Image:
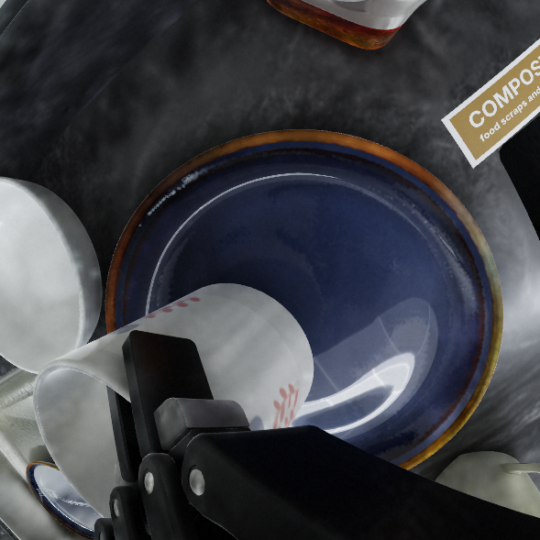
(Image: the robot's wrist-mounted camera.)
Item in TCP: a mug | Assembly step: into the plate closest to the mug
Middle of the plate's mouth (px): (292, 352)
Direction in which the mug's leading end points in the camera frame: [0.48, -0.09, 0.87]
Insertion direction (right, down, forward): [0.31, -0.13, 0.94]
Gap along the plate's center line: 12.2 mm
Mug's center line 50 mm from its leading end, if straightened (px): (203, 415)
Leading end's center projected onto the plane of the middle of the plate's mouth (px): (243, 346)
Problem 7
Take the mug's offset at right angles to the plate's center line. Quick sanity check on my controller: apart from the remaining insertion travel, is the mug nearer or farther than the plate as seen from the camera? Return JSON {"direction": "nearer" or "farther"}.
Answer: {"direction": "farther"}
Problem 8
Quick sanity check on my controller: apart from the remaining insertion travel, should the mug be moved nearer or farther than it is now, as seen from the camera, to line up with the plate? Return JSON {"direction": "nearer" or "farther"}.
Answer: {"direction": "nearer"}
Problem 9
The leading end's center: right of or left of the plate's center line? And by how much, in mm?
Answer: Left, 25.4 mm
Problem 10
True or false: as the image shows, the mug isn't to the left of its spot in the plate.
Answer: False
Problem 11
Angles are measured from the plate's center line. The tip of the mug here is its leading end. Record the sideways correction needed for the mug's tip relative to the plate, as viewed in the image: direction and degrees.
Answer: Left, 10°
